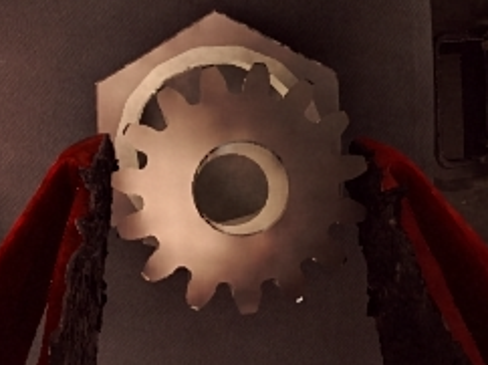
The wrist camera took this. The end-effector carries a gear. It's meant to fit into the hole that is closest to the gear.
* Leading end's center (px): (231, 189)
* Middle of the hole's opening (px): (221, 149)
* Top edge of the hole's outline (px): (221, 59)
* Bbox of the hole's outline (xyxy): [129, 60, 309, 236]
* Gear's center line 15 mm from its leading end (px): (237, 189)
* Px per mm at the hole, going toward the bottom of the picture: 4.1

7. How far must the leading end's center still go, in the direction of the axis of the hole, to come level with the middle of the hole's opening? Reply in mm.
Hard to tell when looking along the axis: about 16 to 31 mm. A side view would help.
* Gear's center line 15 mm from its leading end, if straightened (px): (239, 204)
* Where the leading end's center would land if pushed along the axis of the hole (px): (223, 175)

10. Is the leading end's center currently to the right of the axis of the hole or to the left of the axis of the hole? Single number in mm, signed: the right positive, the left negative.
0.5

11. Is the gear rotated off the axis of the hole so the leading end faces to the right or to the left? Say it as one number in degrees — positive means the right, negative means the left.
1

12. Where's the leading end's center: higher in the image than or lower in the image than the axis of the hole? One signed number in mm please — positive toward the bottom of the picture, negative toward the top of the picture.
6.4

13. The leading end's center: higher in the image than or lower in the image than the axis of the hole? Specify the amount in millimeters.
6.4 mm lower

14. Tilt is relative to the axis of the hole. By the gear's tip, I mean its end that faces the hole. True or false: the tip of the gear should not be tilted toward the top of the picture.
False

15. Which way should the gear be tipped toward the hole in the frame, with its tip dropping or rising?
rising
